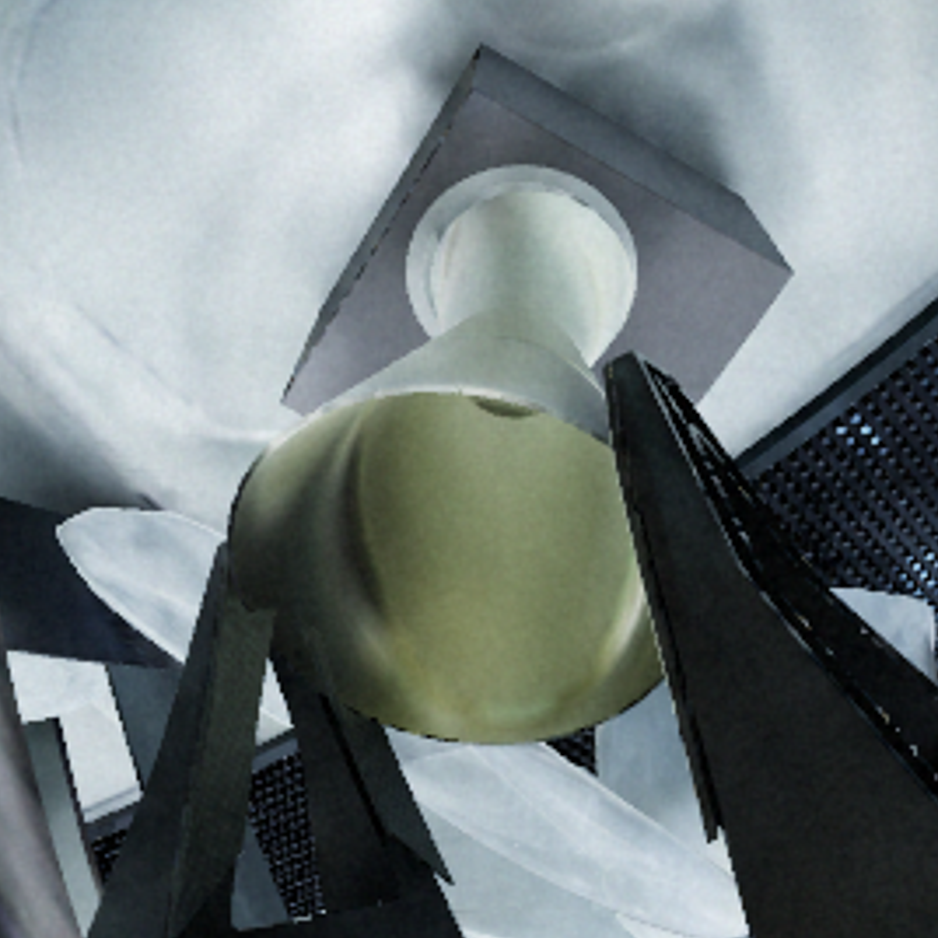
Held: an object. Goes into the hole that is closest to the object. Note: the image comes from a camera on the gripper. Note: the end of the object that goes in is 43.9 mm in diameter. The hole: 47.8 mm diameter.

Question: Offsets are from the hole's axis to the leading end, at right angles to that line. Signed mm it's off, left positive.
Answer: -2 mm

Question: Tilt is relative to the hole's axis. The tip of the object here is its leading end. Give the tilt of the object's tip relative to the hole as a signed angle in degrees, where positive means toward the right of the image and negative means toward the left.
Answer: +6°

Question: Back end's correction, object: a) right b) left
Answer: a

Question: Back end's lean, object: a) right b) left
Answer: b

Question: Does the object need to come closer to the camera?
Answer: No.
